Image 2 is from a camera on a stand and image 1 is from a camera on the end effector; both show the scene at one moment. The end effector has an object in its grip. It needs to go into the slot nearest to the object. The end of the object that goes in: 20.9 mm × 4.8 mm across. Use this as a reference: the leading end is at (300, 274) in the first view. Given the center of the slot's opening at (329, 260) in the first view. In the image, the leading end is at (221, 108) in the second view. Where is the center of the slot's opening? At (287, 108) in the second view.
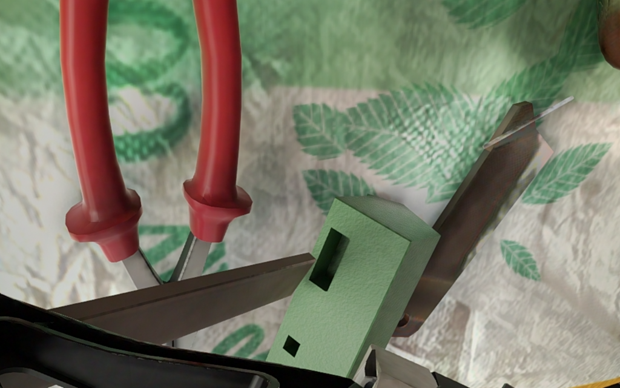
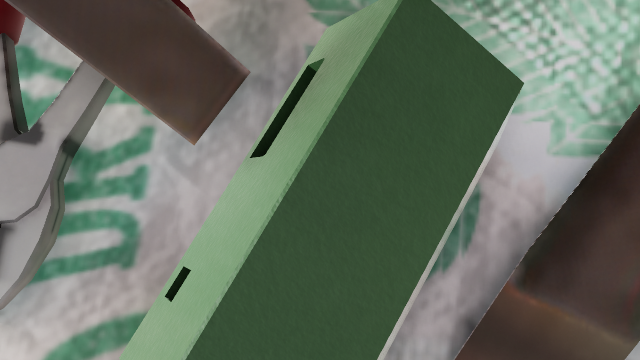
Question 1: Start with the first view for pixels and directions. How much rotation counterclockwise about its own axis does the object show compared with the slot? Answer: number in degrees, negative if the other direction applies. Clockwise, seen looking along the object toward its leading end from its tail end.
-11

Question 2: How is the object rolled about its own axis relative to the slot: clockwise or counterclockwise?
clockwise

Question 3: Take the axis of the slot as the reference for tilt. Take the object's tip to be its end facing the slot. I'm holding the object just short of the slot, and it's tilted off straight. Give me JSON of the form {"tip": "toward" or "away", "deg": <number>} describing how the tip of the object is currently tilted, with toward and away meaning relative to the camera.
{"tip": "away", "deg": 6}

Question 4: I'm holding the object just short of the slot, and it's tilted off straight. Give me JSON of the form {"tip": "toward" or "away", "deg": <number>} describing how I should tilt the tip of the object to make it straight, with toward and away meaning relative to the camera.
{"tip": "toward", "deg": 6}

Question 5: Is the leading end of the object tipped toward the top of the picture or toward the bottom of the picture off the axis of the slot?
up

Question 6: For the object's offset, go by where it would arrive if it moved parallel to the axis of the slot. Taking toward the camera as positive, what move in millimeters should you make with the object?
8.3 mm

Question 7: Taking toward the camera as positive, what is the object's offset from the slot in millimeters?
-8.3 mm
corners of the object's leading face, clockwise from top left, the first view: (309, 252), (317, 259), (291, 296), (283, 288)
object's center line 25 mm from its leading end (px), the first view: (269, 283)
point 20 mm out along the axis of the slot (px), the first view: (303, 265)
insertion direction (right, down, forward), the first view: [0.55, -0.01, 0.83]
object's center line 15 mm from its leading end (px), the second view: (168, 65)
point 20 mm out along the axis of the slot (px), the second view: (214, 54)
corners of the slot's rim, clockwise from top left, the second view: (307, 65), (326, 56), (264, 156), (249, 158)
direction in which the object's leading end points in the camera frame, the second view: [0.70, 0.58, 0.41]
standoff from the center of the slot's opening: 11.7 mm
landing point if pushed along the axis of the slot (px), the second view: (263, 138)
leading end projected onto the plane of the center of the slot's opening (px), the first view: (315, 270)

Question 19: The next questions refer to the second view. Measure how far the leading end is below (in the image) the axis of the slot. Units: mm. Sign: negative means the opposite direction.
8.7

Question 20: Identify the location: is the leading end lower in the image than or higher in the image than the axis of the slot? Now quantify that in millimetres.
8.7 mm lower
